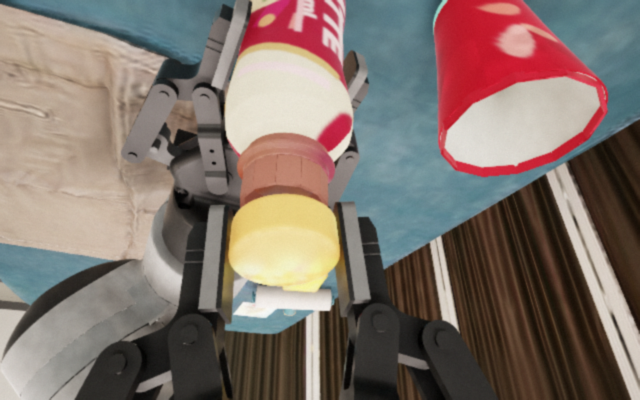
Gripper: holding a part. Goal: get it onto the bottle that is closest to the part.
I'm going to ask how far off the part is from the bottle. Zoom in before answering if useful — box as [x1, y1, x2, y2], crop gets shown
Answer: [220, 130, 380, 290]
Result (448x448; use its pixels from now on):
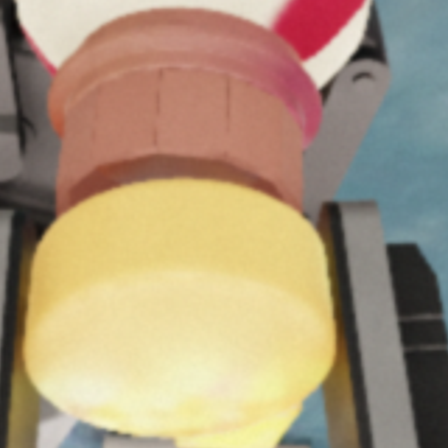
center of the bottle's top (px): (178, 217)
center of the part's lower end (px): (183, 262)
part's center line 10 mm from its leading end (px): (185, 325)
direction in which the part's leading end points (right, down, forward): [-0.08, -0.77, 0.64]
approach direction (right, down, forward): [0.01, -0.86, 0.51]
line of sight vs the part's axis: 54°
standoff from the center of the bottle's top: 5.2 mm
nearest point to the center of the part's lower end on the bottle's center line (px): (176, 252)
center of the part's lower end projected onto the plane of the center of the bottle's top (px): (186, 228)
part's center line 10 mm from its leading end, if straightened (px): (178, 331)
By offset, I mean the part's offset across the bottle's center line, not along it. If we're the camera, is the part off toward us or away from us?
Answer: away from us
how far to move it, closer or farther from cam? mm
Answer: closer, 2.8 mm
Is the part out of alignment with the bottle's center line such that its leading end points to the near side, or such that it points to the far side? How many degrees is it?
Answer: 10° to the far side
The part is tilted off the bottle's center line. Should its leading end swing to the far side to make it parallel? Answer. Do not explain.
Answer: no
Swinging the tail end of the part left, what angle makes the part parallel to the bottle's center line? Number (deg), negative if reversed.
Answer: 5
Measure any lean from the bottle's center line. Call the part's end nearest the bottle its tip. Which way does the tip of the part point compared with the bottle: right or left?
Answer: Left
